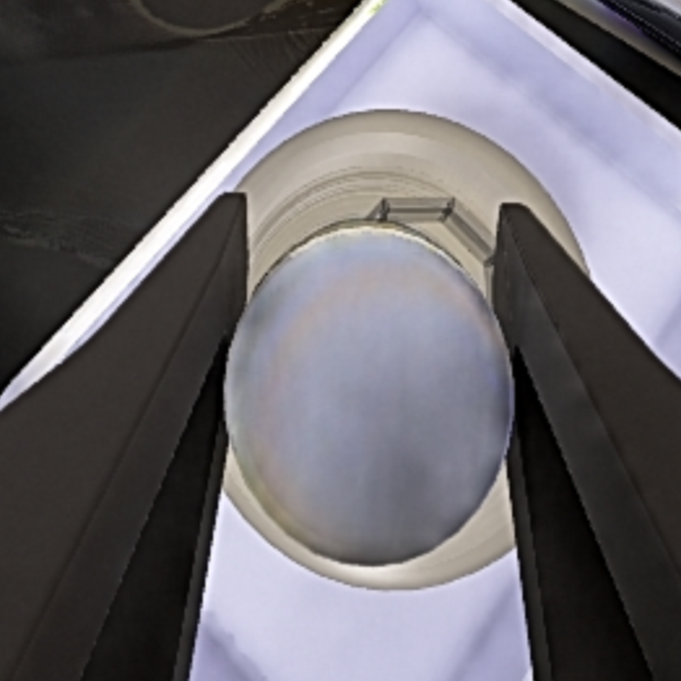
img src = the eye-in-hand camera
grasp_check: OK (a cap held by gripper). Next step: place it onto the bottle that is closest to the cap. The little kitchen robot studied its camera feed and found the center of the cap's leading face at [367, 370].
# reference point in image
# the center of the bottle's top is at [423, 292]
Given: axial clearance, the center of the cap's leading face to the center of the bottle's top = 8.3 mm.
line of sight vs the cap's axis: 4°
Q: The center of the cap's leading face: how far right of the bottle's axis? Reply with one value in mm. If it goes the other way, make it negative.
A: -7.7
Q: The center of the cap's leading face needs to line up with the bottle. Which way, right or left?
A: right
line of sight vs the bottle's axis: 6°
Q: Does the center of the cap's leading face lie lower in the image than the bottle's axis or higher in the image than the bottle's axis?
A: lower
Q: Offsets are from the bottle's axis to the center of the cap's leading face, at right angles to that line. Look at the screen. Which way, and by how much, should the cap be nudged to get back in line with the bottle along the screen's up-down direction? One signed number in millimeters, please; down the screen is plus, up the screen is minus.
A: -8.9 mm
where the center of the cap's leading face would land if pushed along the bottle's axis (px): [365, 369]
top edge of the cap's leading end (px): [366, 221]
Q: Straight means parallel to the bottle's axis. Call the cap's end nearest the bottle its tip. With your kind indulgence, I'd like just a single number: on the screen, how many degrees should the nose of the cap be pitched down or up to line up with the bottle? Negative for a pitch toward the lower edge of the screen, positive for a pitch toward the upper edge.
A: -4°
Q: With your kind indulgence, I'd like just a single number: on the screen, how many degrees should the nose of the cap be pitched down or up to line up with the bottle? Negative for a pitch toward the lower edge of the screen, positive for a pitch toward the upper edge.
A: -4°
